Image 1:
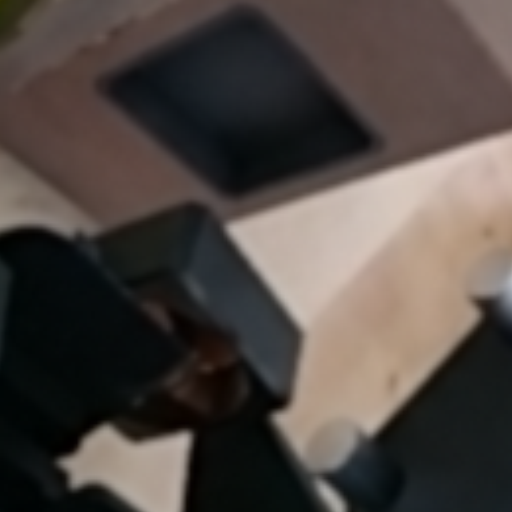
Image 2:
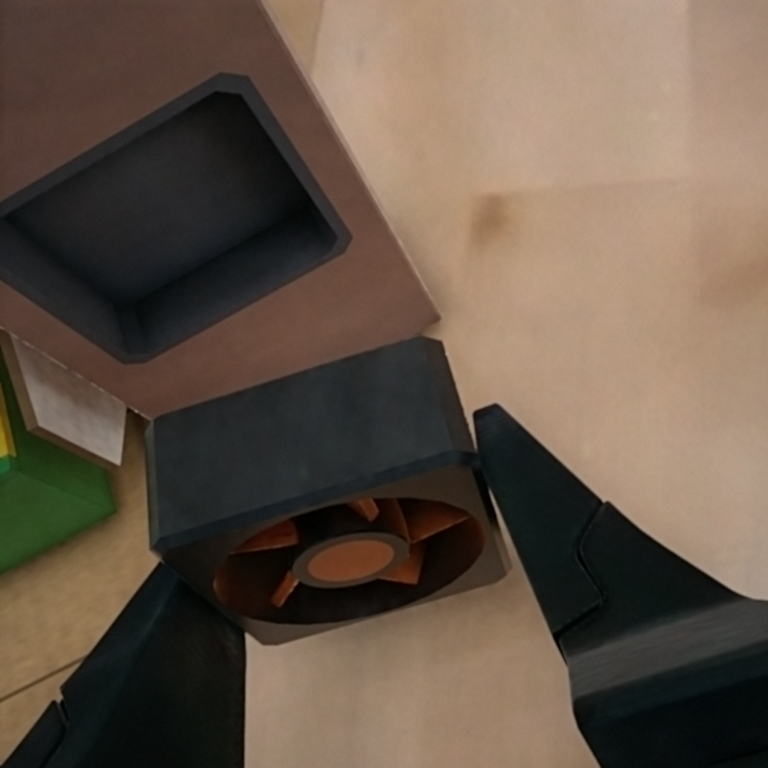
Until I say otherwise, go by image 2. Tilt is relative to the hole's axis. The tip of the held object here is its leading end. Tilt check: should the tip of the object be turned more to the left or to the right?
left
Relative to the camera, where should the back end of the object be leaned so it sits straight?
Away from the camera
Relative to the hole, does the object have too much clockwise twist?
Yes.
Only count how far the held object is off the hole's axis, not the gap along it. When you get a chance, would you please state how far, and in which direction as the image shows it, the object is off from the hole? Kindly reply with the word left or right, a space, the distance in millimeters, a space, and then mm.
right 10.6 mm
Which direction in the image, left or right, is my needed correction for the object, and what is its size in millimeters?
Left, 10.6 mm
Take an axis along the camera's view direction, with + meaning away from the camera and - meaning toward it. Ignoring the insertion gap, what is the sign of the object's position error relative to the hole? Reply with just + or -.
+
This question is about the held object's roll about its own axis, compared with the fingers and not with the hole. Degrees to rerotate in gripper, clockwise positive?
-9.7°
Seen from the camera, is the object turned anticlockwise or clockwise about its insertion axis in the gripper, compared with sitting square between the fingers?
Clockwise
